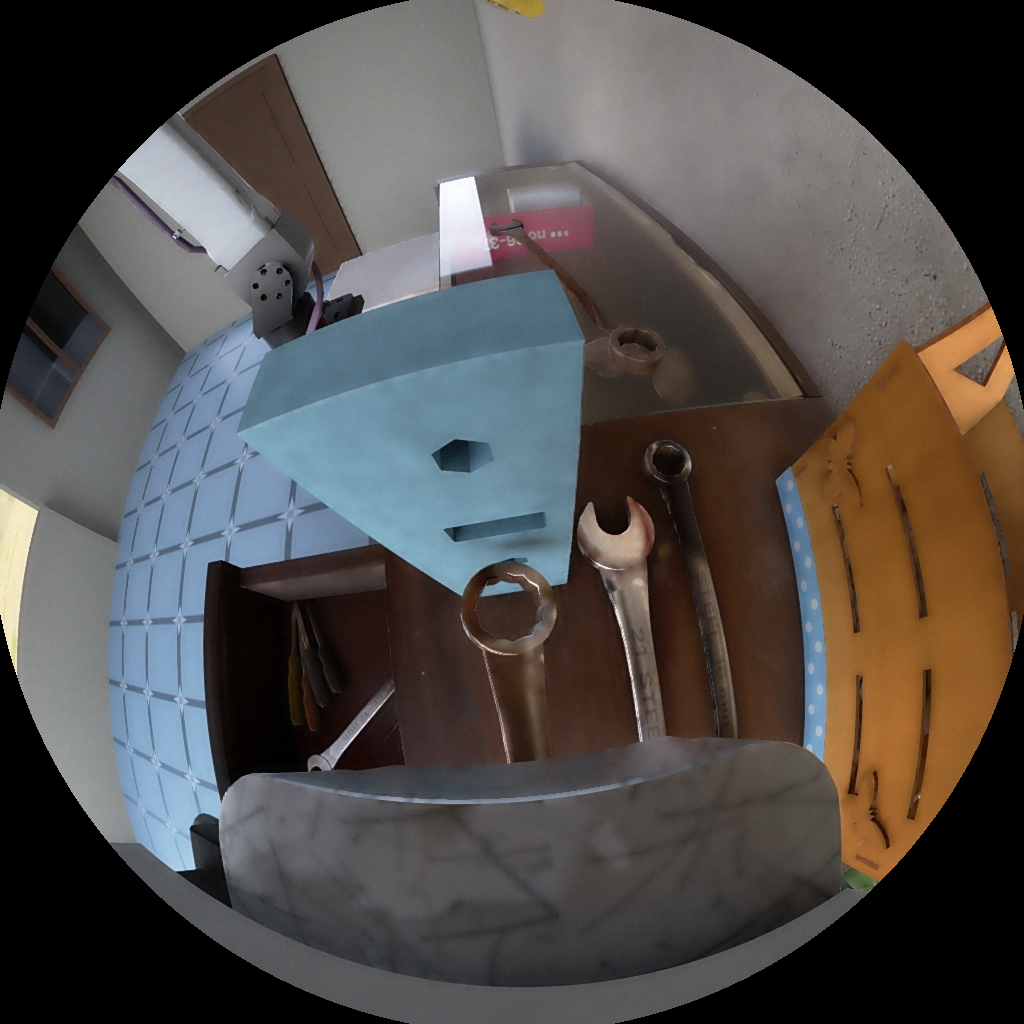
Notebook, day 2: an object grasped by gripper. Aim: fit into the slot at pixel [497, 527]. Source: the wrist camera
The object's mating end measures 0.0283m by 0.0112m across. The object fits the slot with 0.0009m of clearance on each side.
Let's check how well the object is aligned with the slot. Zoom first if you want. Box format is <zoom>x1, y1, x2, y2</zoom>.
<zoom>310, 460, 700, 850</zoom>
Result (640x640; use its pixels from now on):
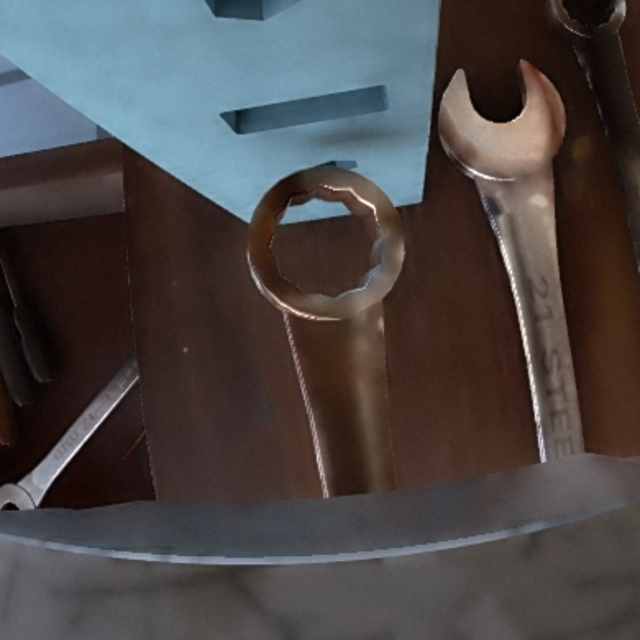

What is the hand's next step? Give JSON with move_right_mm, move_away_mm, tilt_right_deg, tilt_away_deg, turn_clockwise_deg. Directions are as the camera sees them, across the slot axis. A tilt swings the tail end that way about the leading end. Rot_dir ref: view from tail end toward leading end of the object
{"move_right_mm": 0.1, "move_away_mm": -14.7, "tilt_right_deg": 0, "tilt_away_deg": 0, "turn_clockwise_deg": -15}
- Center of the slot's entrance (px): (307, 111)
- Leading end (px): (314, 172)
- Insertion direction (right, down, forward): [-0.13, -0.91, 0.39]
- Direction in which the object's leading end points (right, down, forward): [-0.14, -0.91, 0.40]
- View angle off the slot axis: 69°
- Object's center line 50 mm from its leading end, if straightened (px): (348, 423)
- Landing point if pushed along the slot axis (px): (309, 137)
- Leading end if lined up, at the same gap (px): (312, 151)
